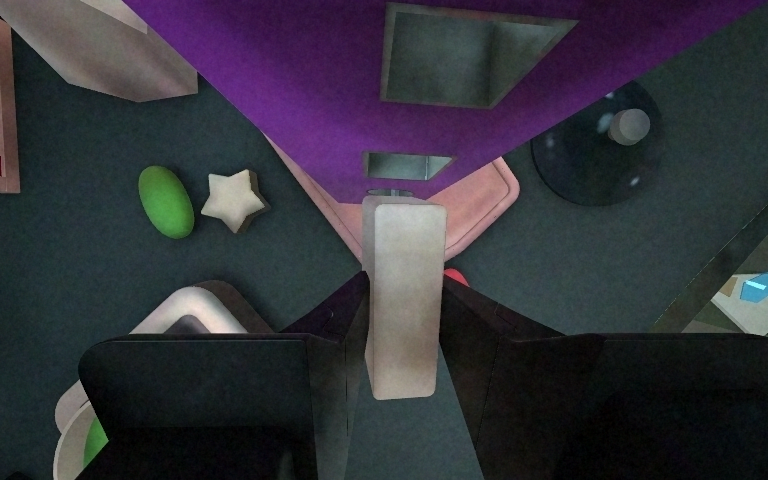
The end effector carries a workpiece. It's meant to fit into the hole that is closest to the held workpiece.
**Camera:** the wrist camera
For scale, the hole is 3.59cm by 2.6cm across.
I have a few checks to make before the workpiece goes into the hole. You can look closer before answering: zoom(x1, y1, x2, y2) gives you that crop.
zoom(210, 50, 640, 480)
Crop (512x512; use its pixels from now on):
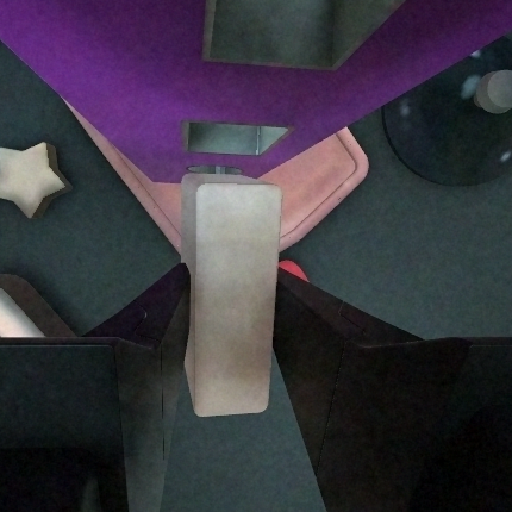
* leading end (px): x=225, y=176
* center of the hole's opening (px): x=229, y=141
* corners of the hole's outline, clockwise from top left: x=186, y=121, x=290, y=128, x=259, y=155, x=187, y=151
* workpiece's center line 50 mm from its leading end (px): x=220, y=325
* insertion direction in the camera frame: [0.05, -1.00, -0.03]
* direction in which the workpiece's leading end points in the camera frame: [0.03, -0.97, -0.24]
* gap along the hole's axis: 10.9 mm
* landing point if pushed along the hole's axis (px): x=227, y=140
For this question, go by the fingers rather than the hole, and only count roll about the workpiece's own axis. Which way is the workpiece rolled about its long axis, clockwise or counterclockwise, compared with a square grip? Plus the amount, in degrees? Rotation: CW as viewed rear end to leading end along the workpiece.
clockwise, 9°
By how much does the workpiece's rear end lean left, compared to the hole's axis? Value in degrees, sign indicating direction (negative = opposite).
-1
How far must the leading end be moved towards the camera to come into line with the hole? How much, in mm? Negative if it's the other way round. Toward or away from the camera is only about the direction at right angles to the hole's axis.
-1.6
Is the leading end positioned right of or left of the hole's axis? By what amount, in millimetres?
left, 0.6 mm
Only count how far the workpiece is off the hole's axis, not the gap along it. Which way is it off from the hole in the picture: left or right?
Left
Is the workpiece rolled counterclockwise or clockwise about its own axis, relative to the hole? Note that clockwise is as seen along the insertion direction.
clockwise
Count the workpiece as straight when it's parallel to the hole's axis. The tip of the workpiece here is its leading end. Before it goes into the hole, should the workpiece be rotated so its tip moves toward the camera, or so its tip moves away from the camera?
It should be rotated so its tip moves away from the camera.
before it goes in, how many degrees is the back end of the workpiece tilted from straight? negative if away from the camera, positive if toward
-12°
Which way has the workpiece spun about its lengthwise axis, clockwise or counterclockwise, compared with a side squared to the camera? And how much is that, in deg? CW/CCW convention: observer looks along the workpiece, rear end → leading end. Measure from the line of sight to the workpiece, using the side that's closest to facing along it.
clockwise, 15°
